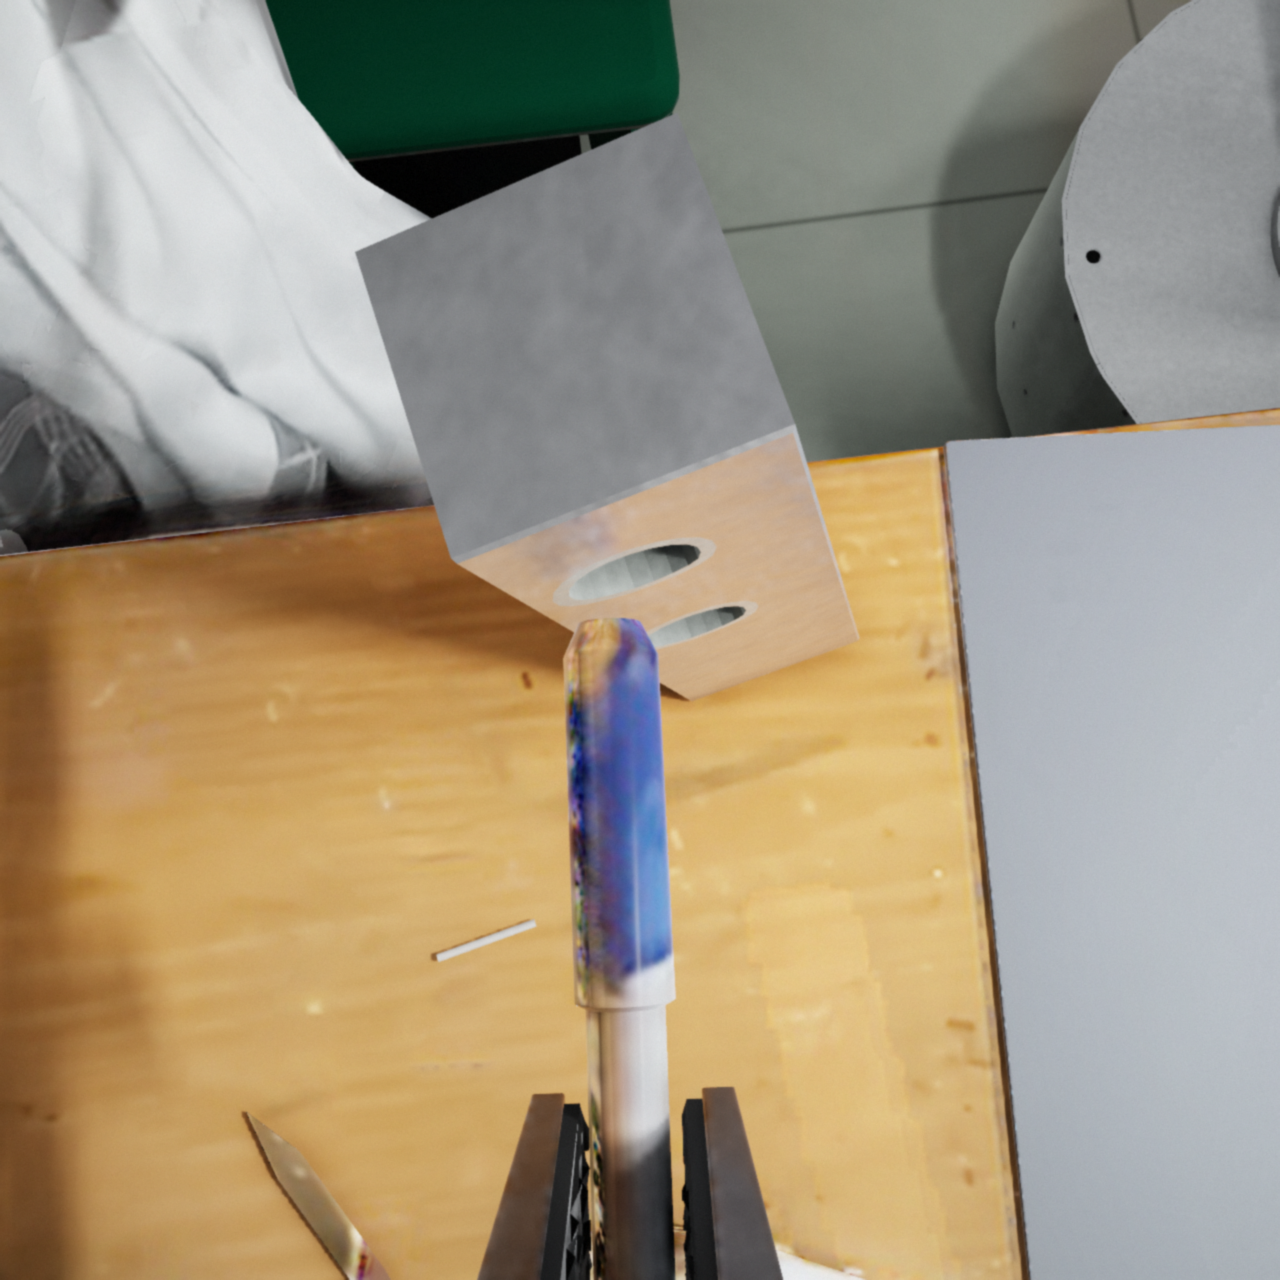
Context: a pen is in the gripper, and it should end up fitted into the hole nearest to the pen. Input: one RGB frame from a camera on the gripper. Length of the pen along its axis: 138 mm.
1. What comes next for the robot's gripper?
Swing the pen's back end 16° to the right and 4° nearer to the camera, pivoting on its leading end. Shift the pen 5.1 mm to the right. Then slide it straight in.
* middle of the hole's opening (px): (635, 572)
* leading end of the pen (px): (609, 622)
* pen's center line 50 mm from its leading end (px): (624, 1030)
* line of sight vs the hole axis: 76°
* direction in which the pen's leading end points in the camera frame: [-0.04, -0.99, 0.12]
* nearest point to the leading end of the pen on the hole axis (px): (648, 609)
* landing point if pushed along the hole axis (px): (597, 585)
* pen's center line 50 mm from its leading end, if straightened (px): (741, 1013)
